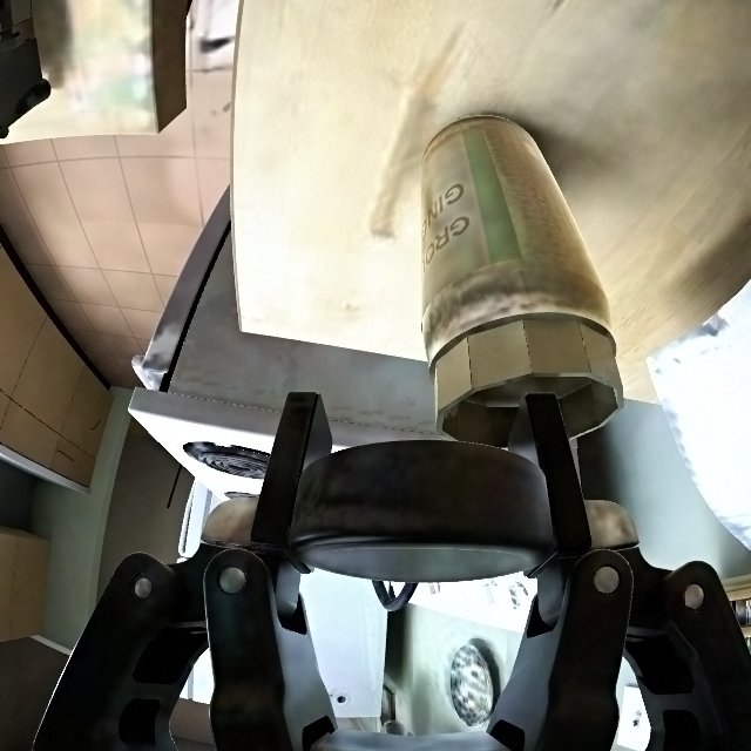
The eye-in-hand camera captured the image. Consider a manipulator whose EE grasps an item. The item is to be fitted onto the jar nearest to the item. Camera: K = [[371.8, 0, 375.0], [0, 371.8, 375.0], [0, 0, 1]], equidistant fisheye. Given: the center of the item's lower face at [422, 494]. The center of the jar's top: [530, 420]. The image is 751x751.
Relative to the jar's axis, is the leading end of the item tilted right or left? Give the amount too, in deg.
1.9° left
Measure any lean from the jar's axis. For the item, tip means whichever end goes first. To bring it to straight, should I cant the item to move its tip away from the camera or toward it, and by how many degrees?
Tip toward the camera, 10.7°
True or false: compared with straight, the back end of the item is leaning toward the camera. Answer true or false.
true
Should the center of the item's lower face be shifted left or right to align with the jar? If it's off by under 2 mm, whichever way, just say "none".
Right
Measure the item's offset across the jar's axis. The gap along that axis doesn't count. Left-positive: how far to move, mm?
-23.4 mm
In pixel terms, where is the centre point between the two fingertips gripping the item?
[422, 410]
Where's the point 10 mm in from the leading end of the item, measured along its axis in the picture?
[421, 542]
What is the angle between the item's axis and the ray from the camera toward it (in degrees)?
68.6
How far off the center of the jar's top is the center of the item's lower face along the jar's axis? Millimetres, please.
15.6 mm
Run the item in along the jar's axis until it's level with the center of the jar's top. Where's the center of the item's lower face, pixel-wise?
[423, 422]
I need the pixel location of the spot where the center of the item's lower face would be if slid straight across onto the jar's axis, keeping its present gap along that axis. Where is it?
[537, 490]
